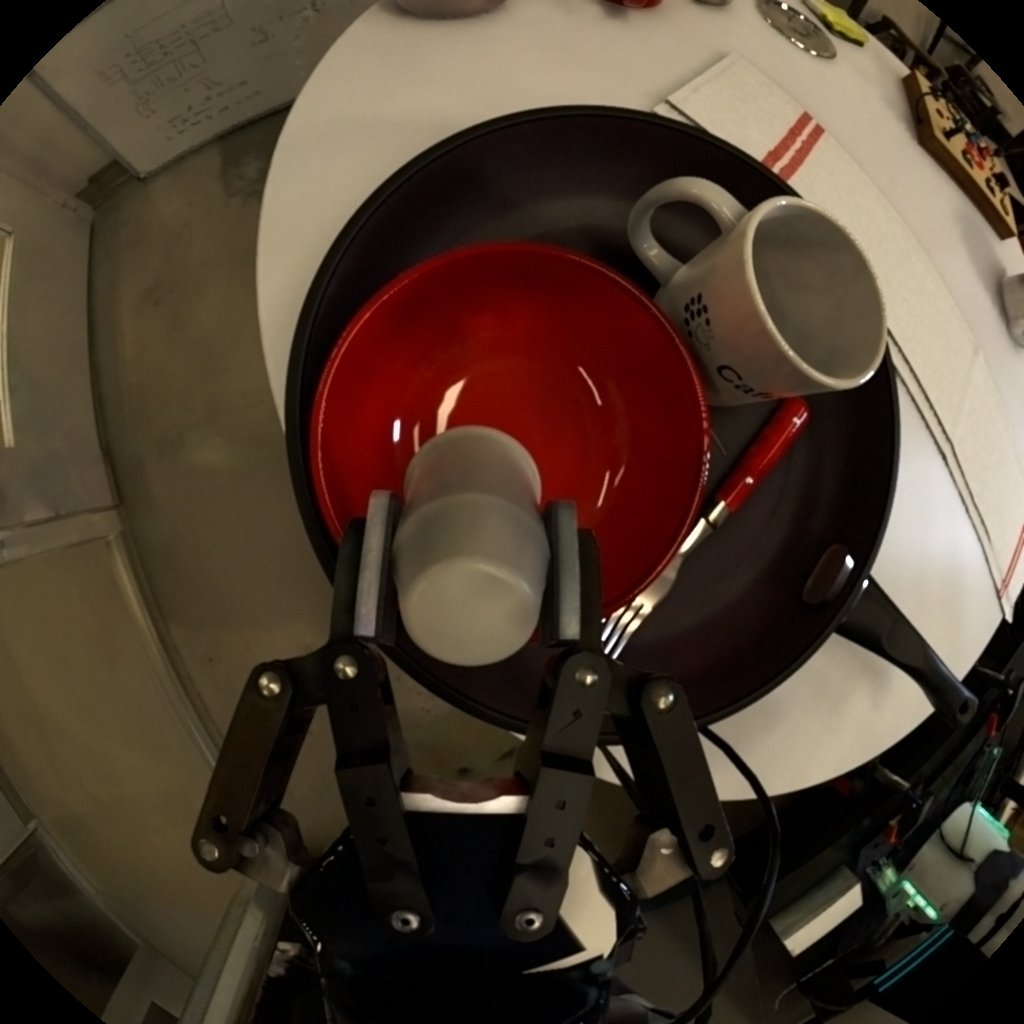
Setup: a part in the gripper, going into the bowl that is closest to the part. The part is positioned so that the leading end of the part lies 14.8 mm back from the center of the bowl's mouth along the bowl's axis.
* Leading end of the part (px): [472, 490]
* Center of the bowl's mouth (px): [520, 439]
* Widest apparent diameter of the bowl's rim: 382 px
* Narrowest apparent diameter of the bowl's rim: 378 px
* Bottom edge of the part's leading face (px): [473, 549]
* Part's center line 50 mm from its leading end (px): [470, 566]
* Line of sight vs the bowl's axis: 7°
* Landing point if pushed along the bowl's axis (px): [472, 487]
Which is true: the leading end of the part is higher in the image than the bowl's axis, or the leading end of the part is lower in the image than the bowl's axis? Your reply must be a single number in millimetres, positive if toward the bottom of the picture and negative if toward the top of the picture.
+17.8
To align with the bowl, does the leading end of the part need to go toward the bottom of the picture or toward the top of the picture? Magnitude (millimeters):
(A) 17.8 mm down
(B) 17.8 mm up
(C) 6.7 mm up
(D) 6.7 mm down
B
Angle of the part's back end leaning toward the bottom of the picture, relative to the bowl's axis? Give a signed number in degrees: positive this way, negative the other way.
+17
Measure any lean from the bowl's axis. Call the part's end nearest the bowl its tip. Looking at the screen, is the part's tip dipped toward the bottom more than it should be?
No
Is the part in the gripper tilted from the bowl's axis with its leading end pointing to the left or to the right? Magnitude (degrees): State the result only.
Right, 1°
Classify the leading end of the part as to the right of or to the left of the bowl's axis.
Left
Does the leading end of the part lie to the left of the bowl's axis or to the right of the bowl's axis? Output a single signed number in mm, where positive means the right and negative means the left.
-18.1
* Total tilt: 17°
